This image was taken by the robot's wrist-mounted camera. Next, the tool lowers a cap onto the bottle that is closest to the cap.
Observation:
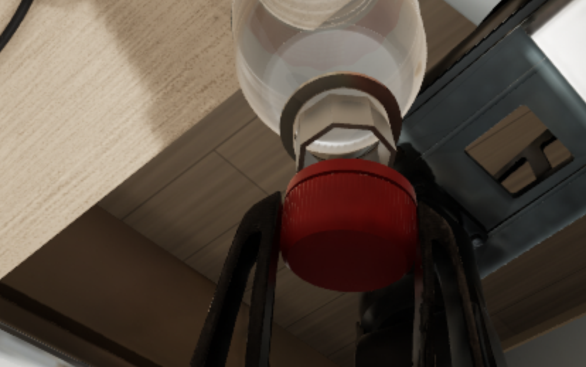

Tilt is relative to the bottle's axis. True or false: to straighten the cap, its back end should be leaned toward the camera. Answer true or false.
true

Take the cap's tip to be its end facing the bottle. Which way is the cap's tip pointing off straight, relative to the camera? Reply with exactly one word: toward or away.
toward

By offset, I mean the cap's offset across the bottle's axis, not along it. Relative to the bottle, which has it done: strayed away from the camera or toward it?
away

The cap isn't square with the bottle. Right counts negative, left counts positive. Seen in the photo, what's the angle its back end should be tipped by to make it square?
-9°

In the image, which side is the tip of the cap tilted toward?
Right

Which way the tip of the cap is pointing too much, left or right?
It points too much to the right.
